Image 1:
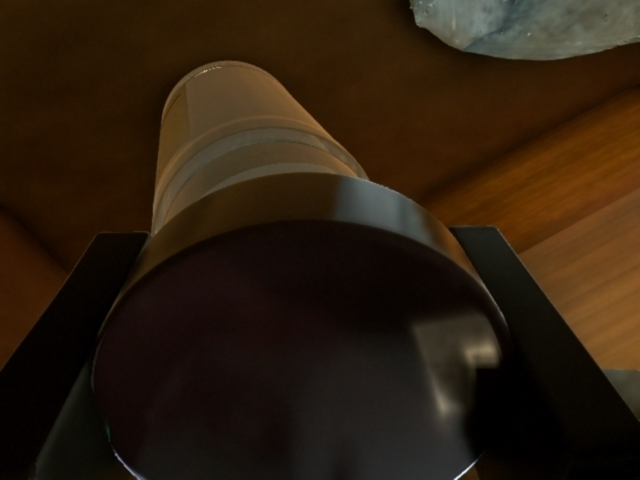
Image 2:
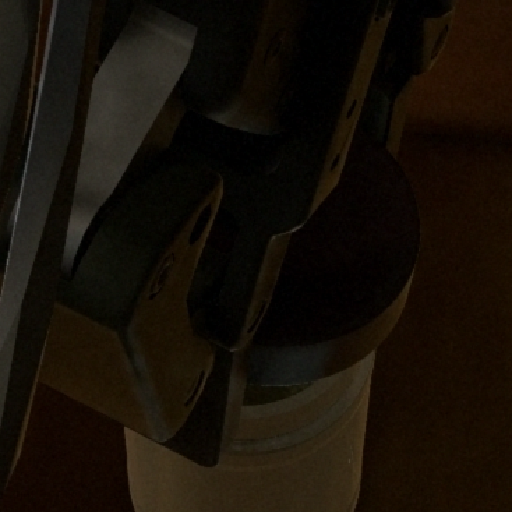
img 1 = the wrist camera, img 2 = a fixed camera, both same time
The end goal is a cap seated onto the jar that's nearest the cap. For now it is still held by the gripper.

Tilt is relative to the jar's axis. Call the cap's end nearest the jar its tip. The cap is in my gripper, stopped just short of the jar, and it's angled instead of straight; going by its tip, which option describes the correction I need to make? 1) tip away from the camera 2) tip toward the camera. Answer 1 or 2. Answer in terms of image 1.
2
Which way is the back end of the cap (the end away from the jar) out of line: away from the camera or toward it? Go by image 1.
Toward it
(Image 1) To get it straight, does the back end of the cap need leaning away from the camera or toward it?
Away from the camera
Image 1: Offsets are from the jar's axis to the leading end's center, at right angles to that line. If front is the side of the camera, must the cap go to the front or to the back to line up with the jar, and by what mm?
To the back, 2.9 mm.
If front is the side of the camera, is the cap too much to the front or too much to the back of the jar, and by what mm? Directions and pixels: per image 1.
Too much to the front, 2.9 mm.
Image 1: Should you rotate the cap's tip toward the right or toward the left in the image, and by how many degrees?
Toward the left, 12°
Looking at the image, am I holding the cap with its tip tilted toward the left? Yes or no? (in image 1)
No
